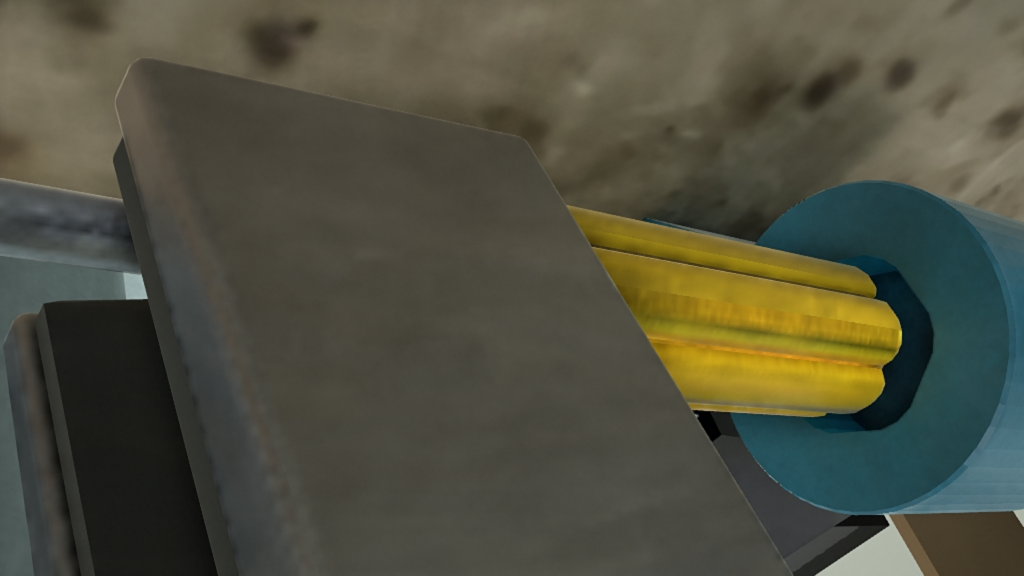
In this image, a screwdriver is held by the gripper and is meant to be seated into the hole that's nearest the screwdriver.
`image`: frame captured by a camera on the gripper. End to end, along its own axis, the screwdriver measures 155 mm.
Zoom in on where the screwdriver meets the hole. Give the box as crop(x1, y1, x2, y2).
crop(604, 156, 1024, 576)
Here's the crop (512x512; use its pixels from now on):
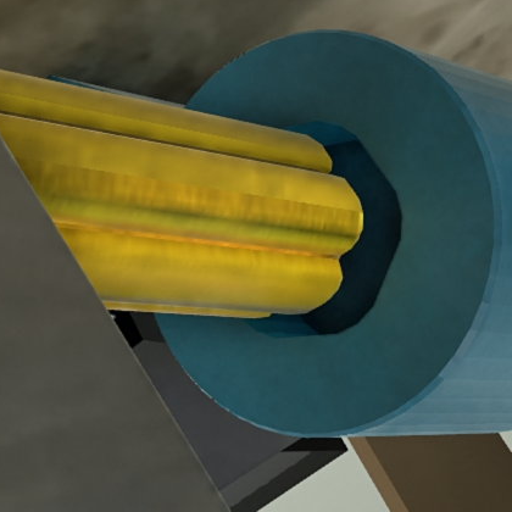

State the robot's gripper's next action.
It's lined up and straight, so push it straight in.
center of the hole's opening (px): (296, 229)
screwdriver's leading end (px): (289, 227)
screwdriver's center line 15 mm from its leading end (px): (183, 212)
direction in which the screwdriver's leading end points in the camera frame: [0.78, 0.11, 0.61]
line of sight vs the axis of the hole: 34 deg
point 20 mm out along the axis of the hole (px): (153, 209)
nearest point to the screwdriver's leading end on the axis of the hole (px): (290, 228)
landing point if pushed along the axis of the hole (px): (295, 228)
